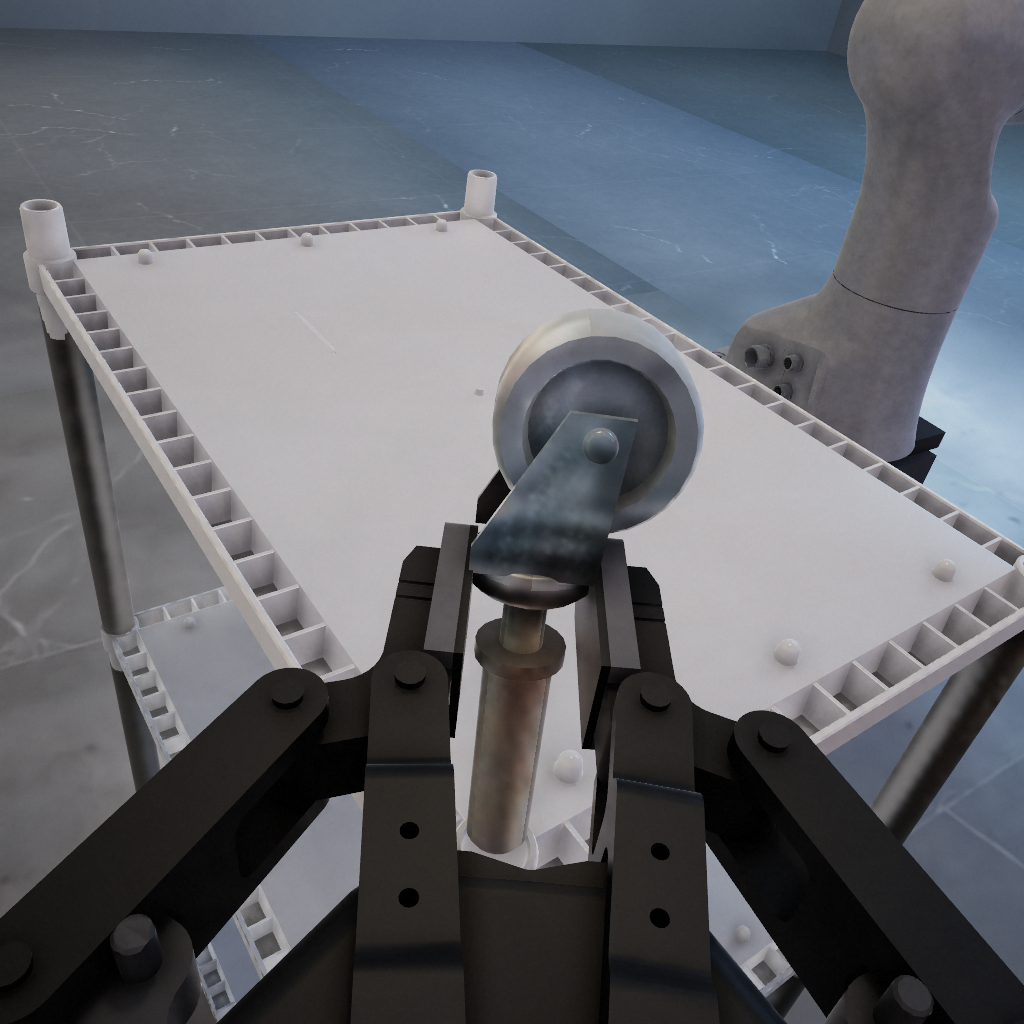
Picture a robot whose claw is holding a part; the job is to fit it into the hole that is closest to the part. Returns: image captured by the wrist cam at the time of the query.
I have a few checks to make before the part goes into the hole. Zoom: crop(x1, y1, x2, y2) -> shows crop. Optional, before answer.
crop(350, 660, 630, 940)
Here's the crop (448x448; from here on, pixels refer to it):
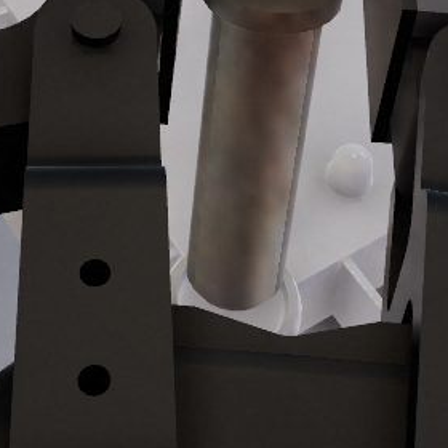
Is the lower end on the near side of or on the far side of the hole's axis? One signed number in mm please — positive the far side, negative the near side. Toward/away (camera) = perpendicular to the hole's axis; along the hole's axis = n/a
0
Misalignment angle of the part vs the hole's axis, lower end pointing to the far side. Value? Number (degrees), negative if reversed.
-14
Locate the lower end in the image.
(233, 285)
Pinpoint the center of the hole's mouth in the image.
(232, 297)
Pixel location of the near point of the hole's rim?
(222, 346)
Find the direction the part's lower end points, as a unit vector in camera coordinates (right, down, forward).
[-0.14, 0.91, 0.38]
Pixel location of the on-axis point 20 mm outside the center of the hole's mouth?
(250, 211)
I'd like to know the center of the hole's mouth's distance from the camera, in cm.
21.5 cm
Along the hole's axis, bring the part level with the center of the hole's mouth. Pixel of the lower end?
(231, 294)
